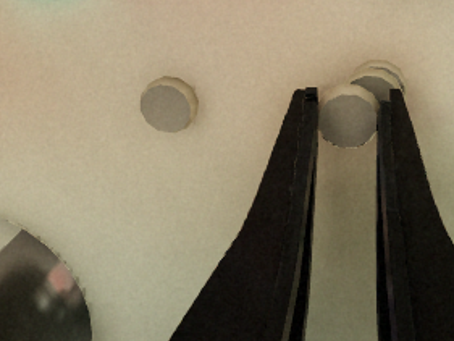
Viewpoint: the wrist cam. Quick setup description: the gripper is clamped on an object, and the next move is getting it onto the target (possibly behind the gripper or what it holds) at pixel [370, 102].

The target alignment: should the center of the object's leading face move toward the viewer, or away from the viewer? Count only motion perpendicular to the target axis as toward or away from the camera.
Toward

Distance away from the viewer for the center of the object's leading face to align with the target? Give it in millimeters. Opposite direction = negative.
-2.3

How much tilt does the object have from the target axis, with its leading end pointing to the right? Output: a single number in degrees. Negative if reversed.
-5

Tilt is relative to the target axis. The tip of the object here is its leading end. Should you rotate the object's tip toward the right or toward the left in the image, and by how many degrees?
Toward the right, 5°

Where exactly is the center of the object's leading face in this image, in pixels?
(348, 112)

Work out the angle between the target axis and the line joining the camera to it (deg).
26

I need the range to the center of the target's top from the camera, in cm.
14.2 cm

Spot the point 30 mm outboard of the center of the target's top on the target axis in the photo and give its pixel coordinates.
(360, 171)

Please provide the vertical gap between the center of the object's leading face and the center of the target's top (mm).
3.0

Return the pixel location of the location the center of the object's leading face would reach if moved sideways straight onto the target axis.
(370, 108)

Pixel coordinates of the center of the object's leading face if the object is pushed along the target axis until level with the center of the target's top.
(349, 106)
